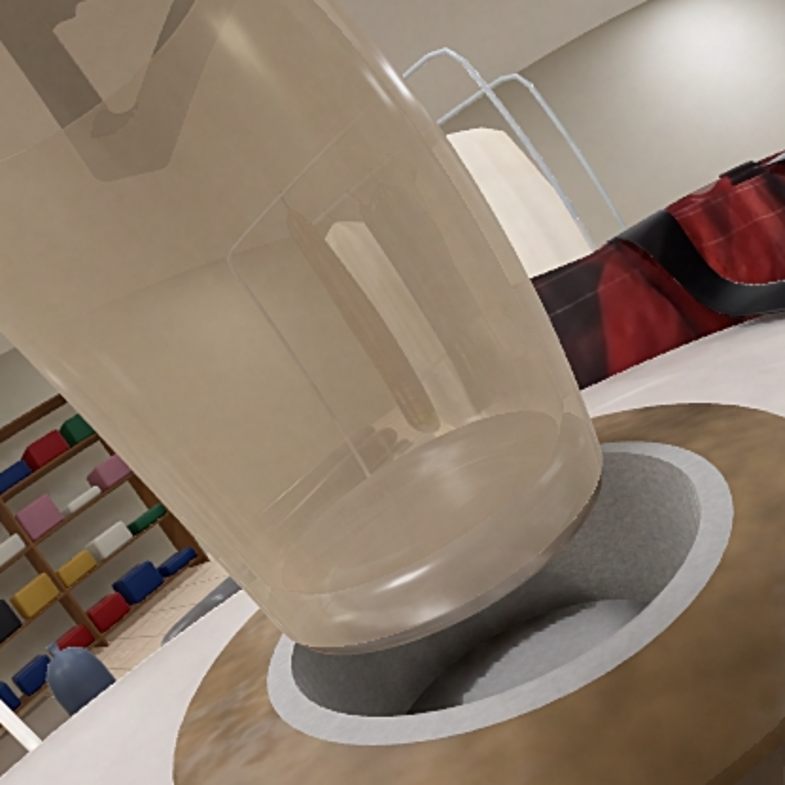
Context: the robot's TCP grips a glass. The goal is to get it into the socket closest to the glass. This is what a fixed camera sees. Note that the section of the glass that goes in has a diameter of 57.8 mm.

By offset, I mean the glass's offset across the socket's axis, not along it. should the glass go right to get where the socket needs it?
yes

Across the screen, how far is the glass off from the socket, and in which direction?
4.0 mm to the left

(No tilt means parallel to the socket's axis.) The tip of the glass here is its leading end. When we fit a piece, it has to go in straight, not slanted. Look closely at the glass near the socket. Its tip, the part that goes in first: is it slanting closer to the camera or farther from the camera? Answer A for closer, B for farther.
B

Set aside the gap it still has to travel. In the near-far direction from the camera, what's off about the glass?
It's too far from the camera.

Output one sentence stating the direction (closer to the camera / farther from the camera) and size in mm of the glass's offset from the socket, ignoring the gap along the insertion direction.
The glass is 10.2 mm farther from the camera.

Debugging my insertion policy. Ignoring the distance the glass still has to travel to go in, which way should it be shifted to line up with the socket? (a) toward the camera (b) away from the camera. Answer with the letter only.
a

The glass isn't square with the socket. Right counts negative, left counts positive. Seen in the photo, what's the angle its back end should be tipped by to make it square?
-2°

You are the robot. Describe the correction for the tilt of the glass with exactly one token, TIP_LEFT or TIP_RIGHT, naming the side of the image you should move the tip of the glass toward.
TIP_LEFT
